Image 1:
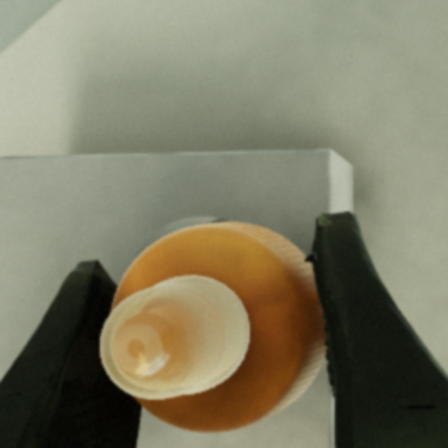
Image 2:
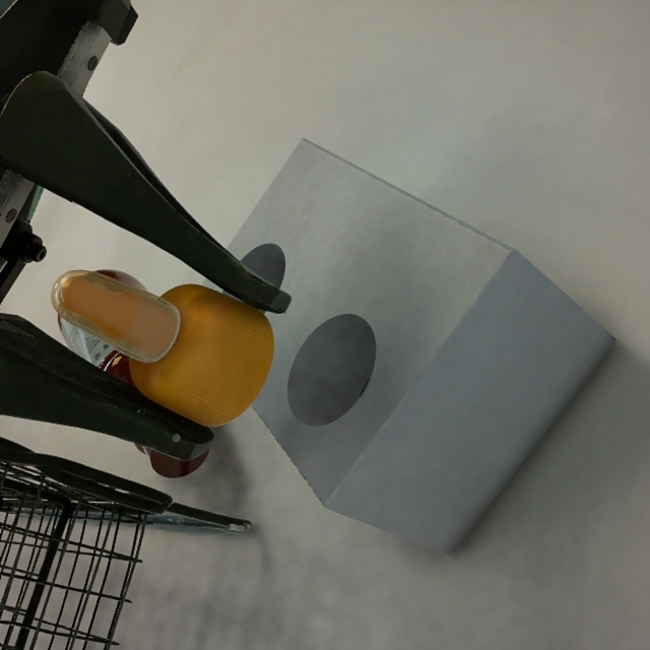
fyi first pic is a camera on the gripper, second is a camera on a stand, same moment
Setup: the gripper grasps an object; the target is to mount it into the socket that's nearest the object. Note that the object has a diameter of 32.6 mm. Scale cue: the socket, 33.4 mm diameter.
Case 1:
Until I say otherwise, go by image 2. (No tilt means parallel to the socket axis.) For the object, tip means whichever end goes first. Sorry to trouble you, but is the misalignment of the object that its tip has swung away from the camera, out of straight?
Yes
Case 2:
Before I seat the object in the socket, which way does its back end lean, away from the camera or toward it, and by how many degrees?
Toward the camera, by 5.0 degrees.
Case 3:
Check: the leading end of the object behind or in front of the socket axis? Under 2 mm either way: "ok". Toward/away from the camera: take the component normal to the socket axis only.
Behind
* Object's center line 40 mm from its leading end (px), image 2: [97, 303]
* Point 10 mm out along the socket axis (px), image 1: [188, 305]
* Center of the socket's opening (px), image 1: [202, 300]
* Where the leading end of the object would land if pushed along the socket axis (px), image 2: [303, 402]
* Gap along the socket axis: 27.2 mm
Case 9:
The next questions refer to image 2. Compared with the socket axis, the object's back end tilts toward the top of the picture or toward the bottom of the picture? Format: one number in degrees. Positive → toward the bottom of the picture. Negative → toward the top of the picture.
0.4
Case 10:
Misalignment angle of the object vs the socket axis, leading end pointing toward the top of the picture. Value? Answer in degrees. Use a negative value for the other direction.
0.4
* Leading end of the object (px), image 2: [228, 366]
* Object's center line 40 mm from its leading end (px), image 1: [155, 329]
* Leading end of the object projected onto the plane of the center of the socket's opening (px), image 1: [262, 304]
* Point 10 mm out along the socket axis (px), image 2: [304, 354]
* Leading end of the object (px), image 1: [231, 320]
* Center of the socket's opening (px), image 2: [329, 368]
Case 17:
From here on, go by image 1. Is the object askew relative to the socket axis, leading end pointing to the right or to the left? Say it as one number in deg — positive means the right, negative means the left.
0.7
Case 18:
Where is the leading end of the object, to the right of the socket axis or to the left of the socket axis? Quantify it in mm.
Right, 12.2 mm
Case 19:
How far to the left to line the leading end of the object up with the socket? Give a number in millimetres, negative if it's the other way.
12.2
